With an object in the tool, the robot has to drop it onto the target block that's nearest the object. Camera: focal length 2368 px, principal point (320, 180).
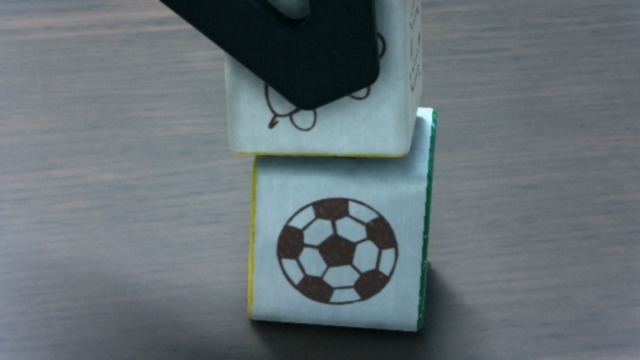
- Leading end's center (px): (328, 122)
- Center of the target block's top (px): (347, 134)
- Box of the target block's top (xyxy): [251, 94, 438, 177]
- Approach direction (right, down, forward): [-0.04, 0.90, 0.43]
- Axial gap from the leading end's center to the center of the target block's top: 2.8 mm
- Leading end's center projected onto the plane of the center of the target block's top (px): (327, 136)
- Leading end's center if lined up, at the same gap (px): (348, 119)
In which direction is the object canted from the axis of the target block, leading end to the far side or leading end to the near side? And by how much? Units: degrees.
1 degree to the near side
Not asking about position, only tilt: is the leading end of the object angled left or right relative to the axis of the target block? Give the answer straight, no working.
Right
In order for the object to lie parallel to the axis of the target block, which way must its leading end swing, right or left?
Left
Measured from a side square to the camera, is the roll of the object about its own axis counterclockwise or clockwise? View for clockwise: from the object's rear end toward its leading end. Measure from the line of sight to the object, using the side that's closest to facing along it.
Clockwise
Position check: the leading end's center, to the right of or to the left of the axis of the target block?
Left
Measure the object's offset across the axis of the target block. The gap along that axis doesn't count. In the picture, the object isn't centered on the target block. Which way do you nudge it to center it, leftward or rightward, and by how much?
Rightward, 3.5 mm
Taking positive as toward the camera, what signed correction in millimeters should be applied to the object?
-1.6 mm
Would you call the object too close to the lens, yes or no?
Yes
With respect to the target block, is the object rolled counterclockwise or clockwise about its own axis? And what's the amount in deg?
3 degrees clockwise
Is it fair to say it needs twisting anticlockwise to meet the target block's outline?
Yes
